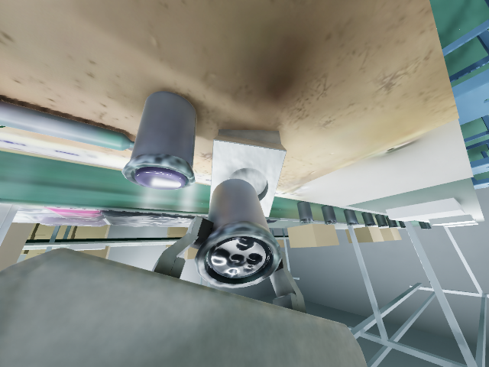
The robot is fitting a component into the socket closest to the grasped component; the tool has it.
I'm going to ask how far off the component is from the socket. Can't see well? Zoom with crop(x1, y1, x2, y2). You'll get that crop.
crop(180, 140, 330, 290)
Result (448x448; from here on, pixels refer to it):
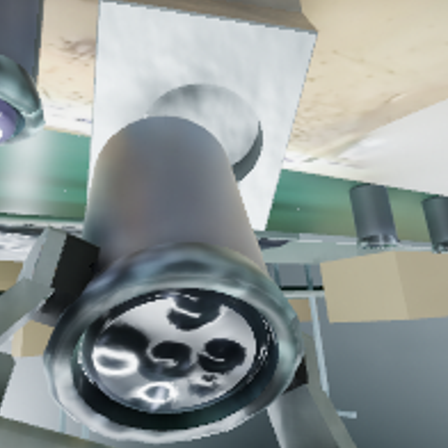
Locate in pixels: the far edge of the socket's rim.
(195, 193)
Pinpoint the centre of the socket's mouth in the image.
(200, 141)
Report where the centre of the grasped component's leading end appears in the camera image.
(162, 174)
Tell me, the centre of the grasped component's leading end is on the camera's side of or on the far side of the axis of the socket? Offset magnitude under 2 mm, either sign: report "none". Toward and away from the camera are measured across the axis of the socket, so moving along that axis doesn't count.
Far side
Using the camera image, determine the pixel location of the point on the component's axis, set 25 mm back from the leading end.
(164, 206)
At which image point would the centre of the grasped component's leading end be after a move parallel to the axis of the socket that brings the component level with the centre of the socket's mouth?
(166, 147)
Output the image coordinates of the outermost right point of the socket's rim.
(262, 147)
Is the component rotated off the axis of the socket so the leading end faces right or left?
Left
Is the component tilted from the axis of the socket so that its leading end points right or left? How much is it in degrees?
7.0° left
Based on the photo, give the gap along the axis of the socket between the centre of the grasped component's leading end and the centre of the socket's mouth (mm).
24.9
